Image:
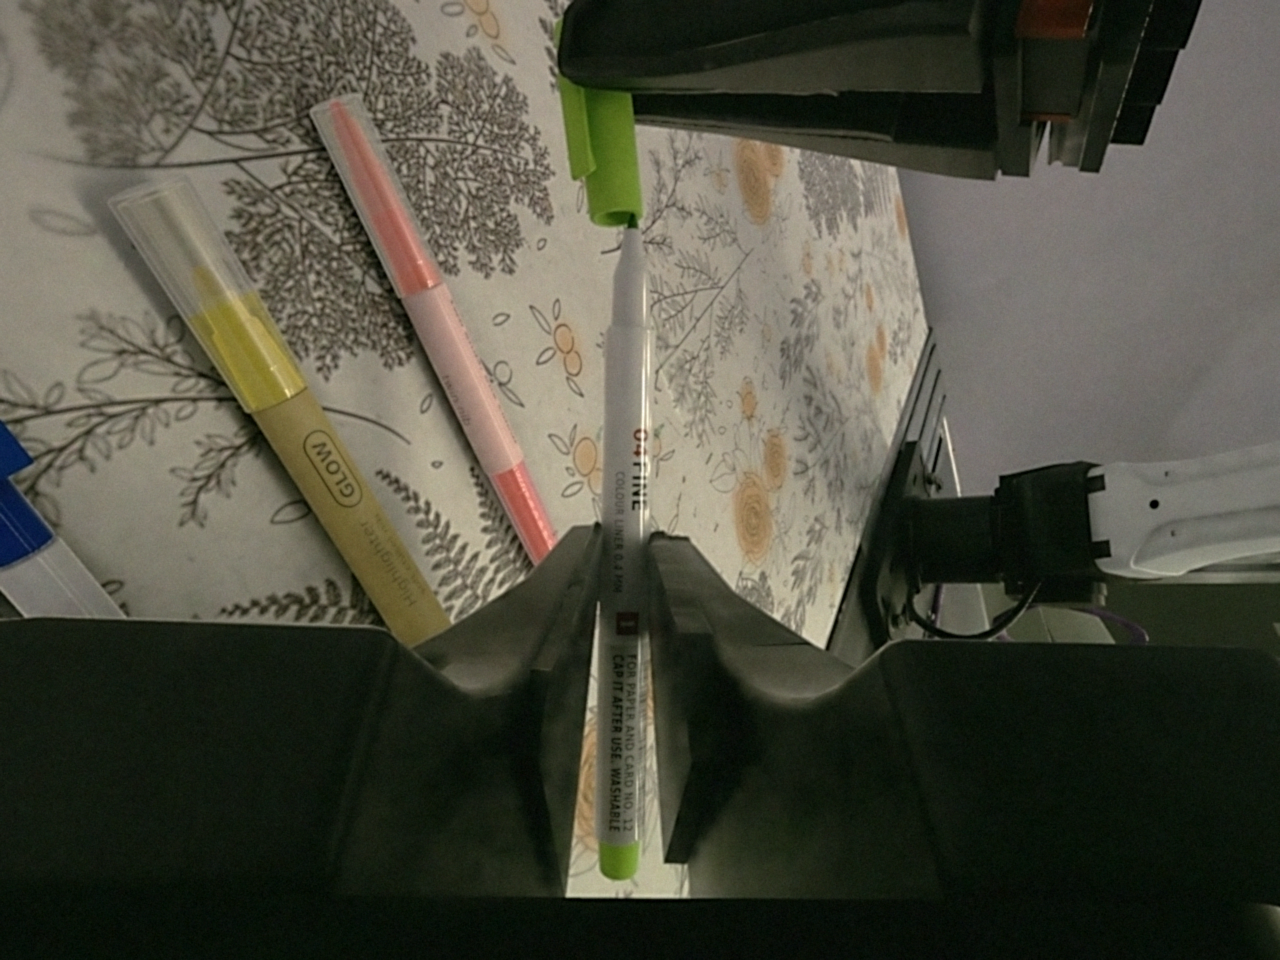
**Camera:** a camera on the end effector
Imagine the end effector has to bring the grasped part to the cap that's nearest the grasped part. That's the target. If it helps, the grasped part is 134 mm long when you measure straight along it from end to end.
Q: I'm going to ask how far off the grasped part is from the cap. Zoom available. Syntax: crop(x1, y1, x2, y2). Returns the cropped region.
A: crop(500, 110, 720, 330)
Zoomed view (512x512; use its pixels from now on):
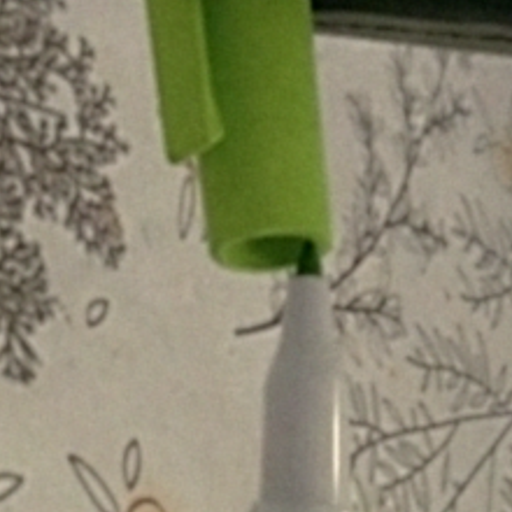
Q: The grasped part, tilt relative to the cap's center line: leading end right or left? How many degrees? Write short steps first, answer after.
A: Leading end at x=309, y=240
20 mm back along its center line: x=304, y=472
If it were straight, that would be at x=335, y=471
The difference has a component of 30.4 px left
At about 11.53 px/mm, that's 30.4 / 11.53 = 2.6 mm
Its tail end leans asin(2.6 / 20) = 7° that way, so its leading end points right
=> 7° right
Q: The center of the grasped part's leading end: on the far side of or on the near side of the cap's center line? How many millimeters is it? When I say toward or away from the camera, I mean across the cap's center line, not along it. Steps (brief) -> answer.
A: Leading end at x=309, y=240, cap at x=271, y=251
Gap along the axis ≈ 0.5 mm
Pushed straight in, it lands at x=309, y=234
Its miss has a component of 12.1 px to the near side
Scale that way ≈ 3.91 px/mm
Offset = 12.1 / 3.91 = 3.1 mm
=> 3.1 mm to the near side
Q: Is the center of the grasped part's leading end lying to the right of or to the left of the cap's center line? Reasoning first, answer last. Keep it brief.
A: Leading end at x=309, y=240, cap at x=271, y=251
Gap along the axis ≈ 0.5 mm
Pushed straight in, it lands at x=309, y=234
Its miss has a component of 39.3 px right
Scale that way ≈ 11.44 px/mm
Offset = 39.3 / 11.44 = 3.4 mm
=> Right
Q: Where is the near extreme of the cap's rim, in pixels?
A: x=269, y=234
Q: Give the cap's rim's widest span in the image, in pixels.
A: 94
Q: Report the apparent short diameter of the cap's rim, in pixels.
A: 32
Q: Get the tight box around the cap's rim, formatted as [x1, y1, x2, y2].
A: [224, 234, 318, 267]
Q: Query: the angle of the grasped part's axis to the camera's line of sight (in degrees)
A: 71
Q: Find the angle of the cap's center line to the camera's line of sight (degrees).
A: 71
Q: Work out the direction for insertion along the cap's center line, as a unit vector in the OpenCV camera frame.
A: [-0.11, -0.99, -0.02]
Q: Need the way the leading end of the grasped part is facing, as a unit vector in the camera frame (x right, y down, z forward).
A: [0.02, -1.00, -0.02]
